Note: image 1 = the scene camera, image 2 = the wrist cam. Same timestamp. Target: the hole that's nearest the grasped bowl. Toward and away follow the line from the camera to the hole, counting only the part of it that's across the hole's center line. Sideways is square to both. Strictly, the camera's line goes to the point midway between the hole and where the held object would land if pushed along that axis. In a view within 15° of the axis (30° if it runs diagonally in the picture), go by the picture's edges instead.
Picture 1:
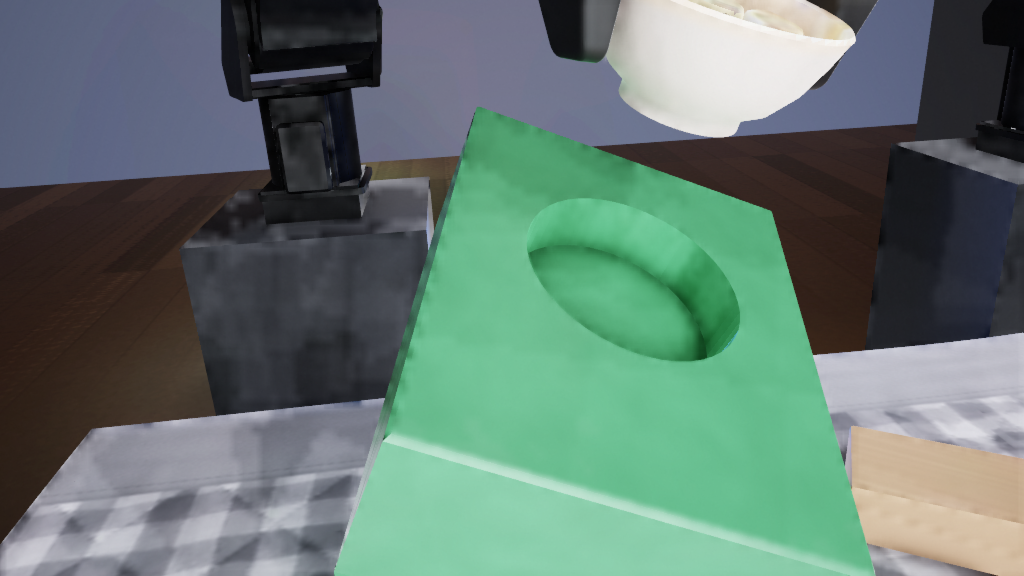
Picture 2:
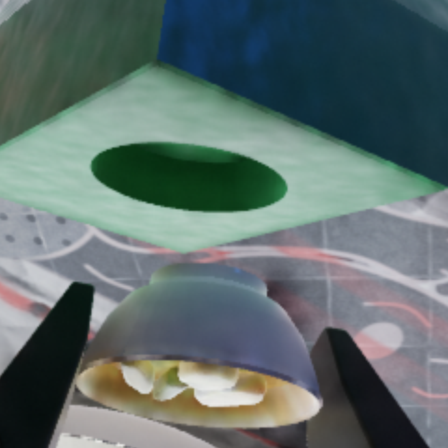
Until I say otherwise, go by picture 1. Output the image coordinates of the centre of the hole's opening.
x=635, y=272

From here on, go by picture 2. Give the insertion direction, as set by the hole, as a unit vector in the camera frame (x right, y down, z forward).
[0.11, -0.92, 0.37]

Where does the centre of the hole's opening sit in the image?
x=188, y=180

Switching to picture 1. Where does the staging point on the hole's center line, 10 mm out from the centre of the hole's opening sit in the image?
x=660, y=229

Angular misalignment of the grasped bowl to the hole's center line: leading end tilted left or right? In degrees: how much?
right, 7°

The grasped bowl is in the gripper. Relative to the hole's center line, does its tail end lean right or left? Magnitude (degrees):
left, 7°

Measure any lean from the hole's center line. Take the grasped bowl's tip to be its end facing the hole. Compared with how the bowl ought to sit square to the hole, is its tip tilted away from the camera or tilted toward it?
Toward it

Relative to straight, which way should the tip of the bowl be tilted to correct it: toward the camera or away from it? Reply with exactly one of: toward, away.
away

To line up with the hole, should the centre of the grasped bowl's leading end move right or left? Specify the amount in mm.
right, 7.6 mm

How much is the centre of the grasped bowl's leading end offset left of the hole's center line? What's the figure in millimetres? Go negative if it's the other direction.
7.6

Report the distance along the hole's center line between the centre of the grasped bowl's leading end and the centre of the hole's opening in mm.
24.5 mm

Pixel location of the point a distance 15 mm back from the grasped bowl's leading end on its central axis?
x=712, y=21

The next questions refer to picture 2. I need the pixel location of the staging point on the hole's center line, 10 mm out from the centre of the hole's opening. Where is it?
x=182, y=227

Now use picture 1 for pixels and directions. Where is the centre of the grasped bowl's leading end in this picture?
x=677, y=108

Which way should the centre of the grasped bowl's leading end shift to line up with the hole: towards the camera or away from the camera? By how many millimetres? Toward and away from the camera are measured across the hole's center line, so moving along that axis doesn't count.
towards, 13.6 mm

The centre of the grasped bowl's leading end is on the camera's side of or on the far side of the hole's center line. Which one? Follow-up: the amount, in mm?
far side, 13.6 mm

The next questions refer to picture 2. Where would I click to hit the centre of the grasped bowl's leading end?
x=208, y=285

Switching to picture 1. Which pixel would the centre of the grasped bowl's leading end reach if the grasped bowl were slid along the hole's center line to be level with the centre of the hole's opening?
x=618, y=217

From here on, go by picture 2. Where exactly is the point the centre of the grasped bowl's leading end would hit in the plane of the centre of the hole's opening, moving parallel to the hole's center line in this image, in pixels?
x=222, y=160

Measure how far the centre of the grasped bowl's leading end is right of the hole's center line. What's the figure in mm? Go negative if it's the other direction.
6.3

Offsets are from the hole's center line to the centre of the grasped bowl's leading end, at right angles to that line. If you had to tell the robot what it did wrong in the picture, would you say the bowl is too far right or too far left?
I'd say it's too far right.
